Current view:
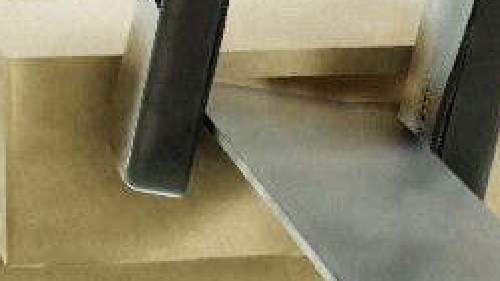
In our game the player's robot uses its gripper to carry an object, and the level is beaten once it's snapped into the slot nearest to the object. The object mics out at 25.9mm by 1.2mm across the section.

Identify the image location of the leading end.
x=281, y=96
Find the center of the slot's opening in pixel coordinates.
x=330, y=89
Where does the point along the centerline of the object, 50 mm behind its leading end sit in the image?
x=357, y=181
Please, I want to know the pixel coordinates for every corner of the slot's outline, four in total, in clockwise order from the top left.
x=211, y=79, x=448, y=71, x=447, y=100, x=211, y=107
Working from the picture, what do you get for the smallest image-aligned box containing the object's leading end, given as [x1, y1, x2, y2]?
[172, 75, 389, 117]
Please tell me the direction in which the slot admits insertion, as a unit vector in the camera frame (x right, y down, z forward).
[-0.21, -0.21, 0.96]
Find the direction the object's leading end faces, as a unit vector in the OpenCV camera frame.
[-0.21, -0.19, 0.96]
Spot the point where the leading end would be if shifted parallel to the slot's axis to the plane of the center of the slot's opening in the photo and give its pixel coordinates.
x=280, y=94
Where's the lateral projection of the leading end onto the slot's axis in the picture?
x=332, y=91
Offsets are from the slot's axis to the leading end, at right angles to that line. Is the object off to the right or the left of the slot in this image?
The left
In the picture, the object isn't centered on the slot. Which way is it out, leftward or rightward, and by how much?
Leftward, 6.0 mm
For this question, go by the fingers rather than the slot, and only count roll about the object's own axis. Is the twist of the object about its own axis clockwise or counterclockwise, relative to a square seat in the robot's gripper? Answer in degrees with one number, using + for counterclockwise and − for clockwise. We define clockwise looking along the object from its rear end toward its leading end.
1.4
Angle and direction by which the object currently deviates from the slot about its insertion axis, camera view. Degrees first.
10.7° clockwise
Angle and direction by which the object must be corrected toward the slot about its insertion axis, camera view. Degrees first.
10.7° counterclockwise
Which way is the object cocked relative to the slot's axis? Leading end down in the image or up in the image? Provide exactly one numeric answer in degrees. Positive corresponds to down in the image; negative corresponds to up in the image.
0.7
